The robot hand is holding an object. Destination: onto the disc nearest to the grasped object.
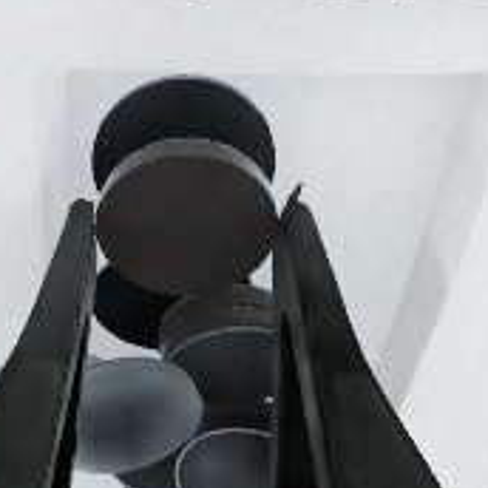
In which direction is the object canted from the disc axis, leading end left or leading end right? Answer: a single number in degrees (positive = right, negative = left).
1
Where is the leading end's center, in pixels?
(186, 210)
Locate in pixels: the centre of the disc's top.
(184, 167)
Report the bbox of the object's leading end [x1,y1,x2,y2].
[100, 137, 272, 273]
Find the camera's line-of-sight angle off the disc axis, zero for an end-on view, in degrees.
33°
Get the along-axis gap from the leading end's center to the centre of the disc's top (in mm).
15.7 mm
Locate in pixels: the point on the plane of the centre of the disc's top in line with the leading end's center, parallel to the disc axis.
(185, 167)
